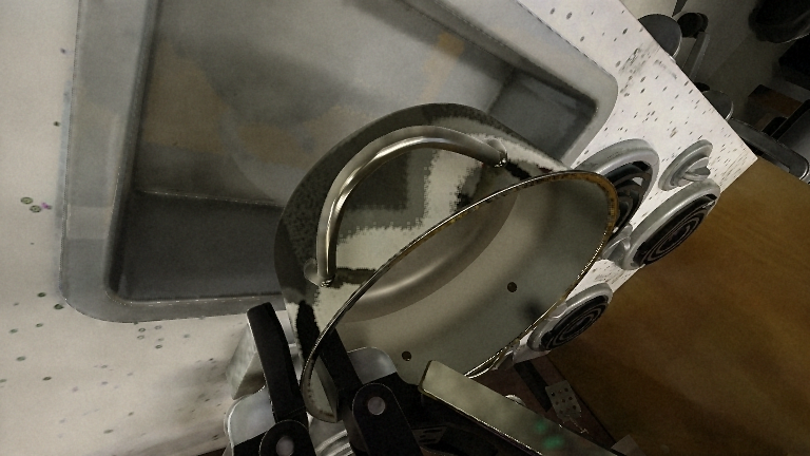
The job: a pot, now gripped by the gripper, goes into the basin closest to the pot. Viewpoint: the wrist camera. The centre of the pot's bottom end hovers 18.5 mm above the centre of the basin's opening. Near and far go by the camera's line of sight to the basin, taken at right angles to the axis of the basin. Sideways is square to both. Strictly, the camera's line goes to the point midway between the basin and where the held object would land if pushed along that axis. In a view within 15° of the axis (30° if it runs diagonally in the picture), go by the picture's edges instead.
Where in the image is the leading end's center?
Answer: x=396, y=213
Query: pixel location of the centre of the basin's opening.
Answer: x=400, y=187
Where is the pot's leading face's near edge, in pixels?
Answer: x=341, y=141
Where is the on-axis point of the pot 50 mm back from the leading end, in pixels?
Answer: x=457, y=295
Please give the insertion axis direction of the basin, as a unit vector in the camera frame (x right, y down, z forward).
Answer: [-0.46, -0.66, 0.59]
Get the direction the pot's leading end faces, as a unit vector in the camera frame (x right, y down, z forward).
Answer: [-0.48, -0.65, 0.59]
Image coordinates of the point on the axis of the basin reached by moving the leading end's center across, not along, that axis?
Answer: x=418, y=211
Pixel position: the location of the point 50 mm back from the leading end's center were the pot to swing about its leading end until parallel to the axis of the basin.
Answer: x=455, y=296
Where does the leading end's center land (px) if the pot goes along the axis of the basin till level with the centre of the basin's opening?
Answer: x=379, y=189
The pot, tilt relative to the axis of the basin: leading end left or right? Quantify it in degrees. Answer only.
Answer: left, 1 degree
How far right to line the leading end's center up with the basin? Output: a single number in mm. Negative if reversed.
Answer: 9
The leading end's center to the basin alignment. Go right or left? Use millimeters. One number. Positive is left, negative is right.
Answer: -9
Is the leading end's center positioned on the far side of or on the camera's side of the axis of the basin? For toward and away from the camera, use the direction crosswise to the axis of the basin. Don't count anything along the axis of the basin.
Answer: camera's side
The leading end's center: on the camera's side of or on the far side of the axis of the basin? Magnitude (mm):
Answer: camera's side, 8 mm
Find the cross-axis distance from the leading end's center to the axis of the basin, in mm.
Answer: 12 mm
